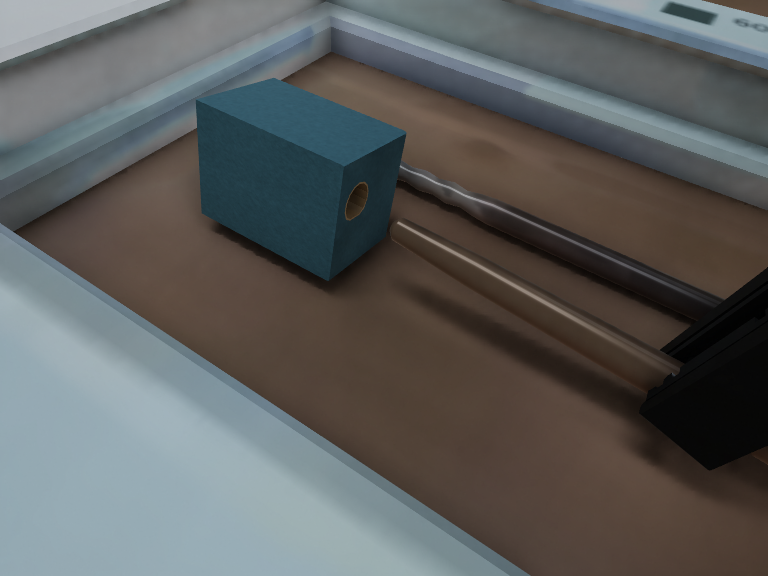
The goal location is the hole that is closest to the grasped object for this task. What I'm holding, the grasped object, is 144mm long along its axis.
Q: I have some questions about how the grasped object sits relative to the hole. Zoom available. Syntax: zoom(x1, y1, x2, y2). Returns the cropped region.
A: zoom(310, 80, 570, 340)
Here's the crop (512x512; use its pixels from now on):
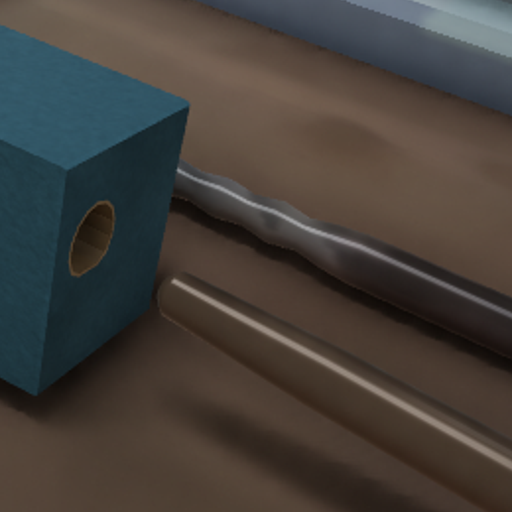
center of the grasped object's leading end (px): (163,287)
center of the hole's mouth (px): (92,239)
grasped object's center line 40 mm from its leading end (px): (472,461)
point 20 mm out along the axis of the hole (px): (240,308)
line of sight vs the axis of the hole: 64.8°
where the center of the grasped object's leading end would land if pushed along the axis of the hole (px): (96,256)
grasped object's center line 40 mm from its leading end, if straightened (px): (484,440)
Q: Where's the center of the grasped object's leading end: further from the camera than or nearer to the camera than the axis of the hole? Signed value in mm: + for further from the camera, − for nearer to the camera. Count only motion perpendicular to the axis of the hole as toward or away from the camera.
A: 3.0
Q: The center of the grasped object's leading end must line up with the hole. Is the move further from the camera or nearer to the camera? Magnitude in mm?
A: nearer, 3.0 mm
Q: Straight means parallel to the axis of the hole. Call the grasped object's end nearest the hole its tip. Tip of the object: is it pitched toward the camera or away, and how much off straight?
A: Toward, 3.0°
